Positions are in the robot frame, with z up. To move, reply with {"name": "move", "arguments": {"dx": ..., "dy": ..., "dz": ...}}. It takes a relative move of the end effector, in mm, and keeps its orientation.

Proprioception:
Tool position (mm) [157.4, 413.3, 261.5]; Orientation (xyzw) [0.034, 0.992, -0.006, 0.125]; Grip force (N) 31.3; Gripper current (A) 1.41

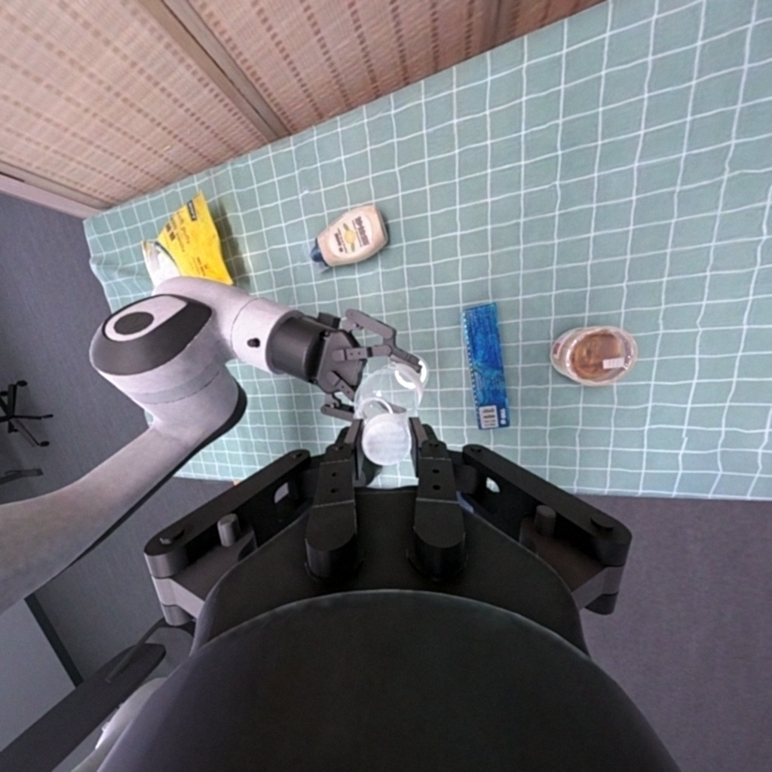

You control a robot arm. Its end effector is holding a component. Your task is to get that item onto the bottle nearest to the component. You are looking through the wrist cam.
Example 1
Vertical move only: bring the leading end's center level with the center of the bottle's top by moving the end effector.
{"name": "move", "arguments": {"dx": 0.0, "dy": 0.0, "dz": -19.4}}

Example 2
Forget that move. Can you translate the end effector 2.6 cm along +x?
{"name": "move", "arguments": {"dx": 26.0, "dy": 0.0, "dz": 0.0}}
